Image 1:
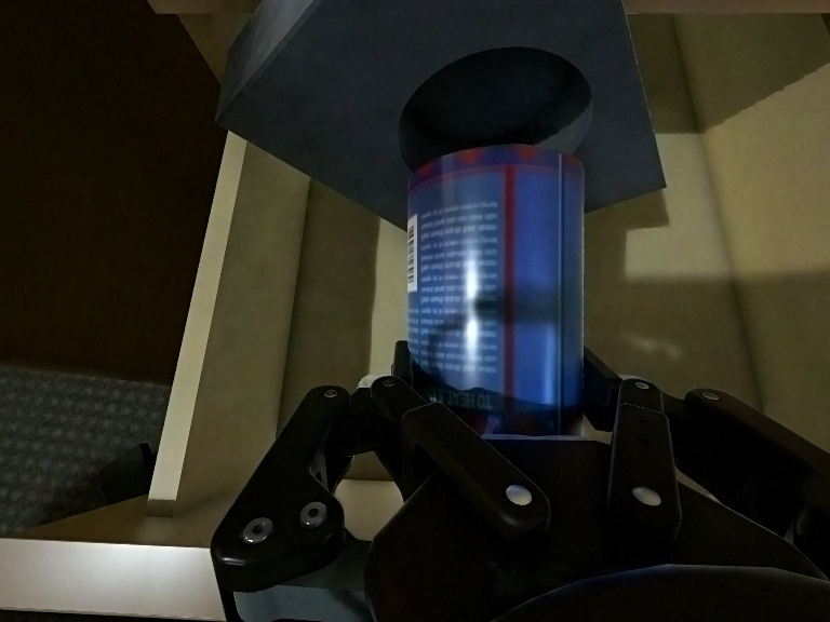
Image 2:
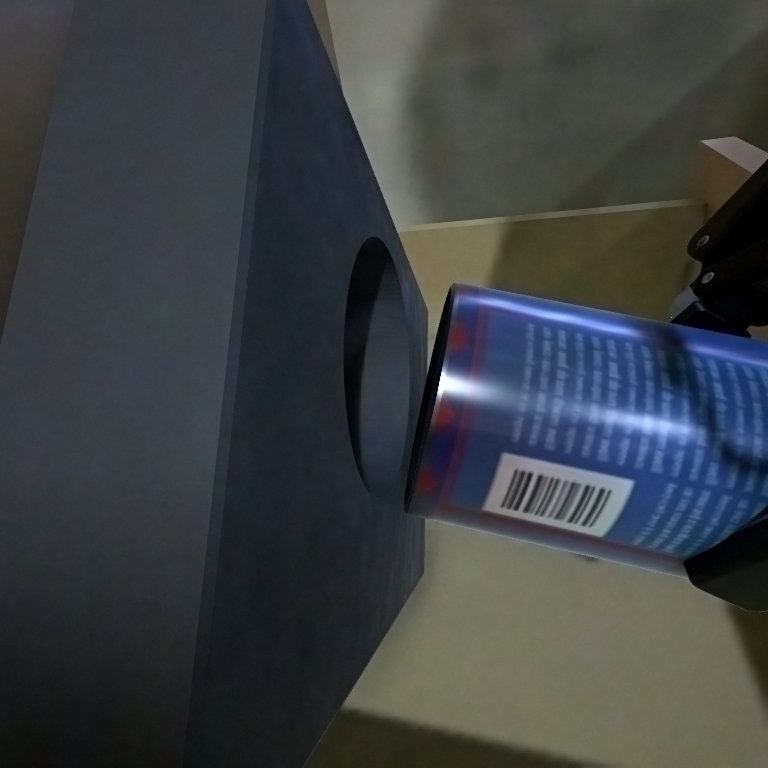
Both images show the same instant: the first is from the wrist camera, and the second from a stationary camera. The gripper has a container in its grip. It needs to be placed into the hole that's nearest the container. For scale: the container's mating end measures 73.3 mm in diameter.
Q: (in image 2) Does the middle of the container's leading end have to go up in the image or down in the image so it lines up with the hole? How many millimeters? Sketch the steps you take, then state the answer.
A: Leading end at [426, 396], hole at [386, 369]
Gap along the axis ≈ 10.6 mm
Pushed straight in, it lands at [394, 396]
Its miss has a component of 27.8 px down in the image
Scale that way ≈ 3.17 px/mm
Offset = 27.8 / 3.17 = 8.8 mm
Final answer: Up, 8.8 mm

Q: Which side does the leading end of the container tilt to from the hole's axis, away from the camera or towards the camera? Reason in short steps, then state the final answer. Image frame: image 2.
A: If it were straight, the container would be seen about 82° from end-on
It's seen about 92° from end-on
Its back end leans 92 - 82 = 10° away from the camera, so its leading end points towards the camera
Final answer: Towards

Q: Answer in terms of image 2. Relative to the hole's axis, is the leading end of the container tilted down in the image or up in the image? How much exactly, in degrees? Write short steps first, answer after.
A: Leading end at [426, 396]
50 mm back along its center line: [583, 429]
If it were straight, that would be at [596, 395]
The difference has a component of 36.2 px down in the image
At about 3.3 px/mm, that's 36.2 / 3.3 = 11.0 mm
Its back end leans asin(11.0 / 50) = 13° that way, so its leading end points up in the image
Final answer: Up, 13°

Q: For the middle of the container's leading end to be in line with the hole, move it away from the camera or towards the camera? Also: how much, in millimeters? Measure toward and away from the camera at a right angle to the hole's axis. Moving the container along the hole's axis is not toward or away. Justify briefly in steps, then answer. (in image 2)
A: Image 2: leading end at [426, 396], hole at [386, 369]
Image 1: leading end at [491, 182], hole at [490, 139]
Let g be the gap along the axis, d the offset away from image 2's camera, and s the offset downward in image 2
s ≈ 8.8 mm
In image 2 it looks 12.7 mm out along the axis: 0.97 g + 0.24 d - 0.01 s = 12.7
In image 1 it looks -0.7 mm across the axis (right is positive): 0.6 d - 0.8 s = -0.7
Solving: g = 10.6 mm, d = 10.6 mm
Final answer: Towards, 10.6 mm

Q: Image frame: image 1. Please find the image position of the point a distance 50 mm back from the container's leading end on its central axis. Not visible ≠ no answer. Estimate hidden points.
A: [491, 295]

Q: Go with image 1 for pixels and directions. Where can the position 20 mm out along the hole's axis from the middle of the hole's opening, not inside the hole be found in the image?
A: [492, 181]

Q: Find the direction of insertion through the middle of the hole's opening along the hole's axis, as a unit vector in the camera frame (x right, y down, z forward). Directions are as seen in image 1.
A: [0.00, -0.96, 0.28]

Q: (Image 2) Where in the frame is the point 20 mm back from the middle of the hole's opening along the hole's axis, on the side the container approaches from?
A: [452, 367]

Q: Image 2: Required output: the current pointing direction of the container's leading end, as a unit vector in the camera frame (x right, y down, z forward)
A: [-0.98, -0.21, 0.07]

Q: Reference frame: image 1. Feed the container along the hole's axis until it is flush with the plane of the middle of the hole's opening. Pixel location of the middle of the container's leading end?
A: [490, 161]

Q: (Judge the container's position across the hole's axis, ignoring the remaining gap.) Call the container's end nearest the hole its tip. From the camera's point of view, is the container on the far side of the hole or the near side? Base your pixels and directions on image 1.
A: The far side

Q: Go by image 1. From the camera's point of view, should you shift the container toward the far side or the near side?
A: The near side
